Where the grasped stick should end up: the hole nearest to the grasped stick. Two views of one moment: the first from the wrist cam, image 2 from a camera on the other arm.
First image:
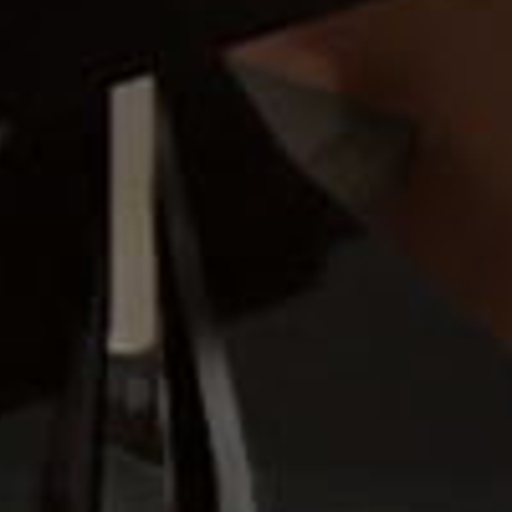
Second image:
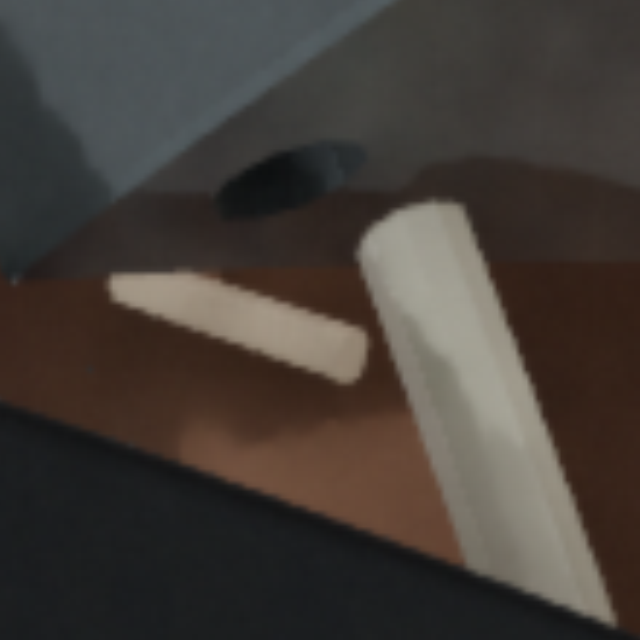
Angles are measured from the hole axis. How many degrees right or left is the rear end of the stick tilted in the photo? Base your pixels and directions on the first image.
8° left.
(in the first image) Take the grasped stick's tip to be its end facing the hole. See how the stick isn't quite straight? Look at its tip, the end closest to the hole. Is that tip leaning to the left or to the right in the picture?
Right
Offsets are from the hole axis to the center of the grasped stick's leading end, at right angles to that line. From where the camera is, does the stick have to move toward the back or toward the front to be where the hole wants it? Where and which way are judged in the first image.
front
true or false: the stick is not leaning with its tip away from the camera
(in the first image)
false
